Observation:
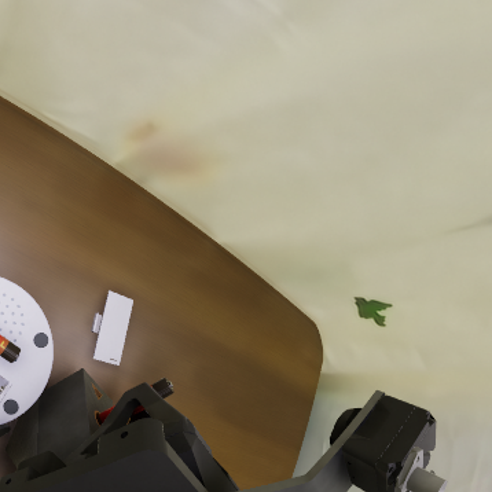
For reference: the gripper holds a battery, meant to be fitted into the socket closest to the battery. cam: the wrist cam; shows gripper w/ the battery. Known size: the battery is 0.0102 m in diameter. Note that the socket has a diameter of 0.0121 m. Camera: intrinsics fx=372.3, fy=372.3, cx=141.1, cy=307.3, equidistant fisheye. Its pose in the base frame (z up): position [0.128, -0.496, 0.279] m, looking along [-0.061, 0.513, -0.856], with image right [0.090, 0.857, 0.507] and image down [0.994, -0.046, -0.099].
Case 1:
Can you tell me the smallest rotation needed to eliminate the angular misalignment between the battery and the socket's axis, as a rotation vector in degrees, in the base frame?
[-1, 0, 0]

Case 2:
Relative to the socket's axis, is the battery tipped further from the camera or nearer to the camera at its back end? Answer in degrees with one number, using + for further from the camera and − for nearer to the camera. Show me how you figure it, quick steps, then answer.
If it were straight, the battery would be seen about 71° from end-on
It's seen about 71° from end-on
Its back end leans 71 - 71 = 0°
Final answer: 0

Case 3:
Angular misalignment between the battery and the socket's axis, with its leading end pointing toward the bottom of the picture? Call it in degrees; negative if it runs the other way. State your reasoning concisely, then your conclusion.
Leading end at (104, 421)
30 mm back along its center line: (149, 396)
If it were straight, that would be at (149, 396)
The difference has a component of 0.1 px toward the bottom of the picture
At about 1.8 px/mm, that's 0.1 / 1.8 = 0.1 mm
Its back end leans asin(0.1 / 30) = 0° that way
Final answer: 0

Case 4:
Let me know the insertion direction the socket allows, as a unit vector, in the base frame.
[0.43, -0.71, -0.55]

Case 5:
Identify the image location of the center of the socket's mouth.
(101, 421)

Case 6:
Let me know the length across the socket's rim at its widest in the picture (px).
21

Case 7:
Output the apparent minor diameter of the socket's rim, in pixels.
7

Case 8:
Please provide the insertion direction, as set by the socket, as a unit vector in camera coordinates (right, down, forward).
[-0.85, 0.52, 0.08]

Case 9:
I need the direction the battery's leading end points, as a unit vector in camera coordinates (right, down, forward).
[-0.85, 0.52, 0.09]

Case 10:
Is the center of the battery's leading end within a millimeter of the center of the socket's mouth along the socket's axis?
yes

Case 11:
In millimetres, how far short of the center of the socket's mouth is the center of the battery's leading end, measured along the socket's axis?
0.4 mm

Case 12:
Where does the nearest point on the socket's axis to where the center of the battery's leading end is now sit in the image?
(102, 421)

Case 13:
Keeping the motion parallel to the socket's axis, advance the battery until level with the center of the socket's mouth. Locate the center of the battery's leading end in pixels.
(103, 421)
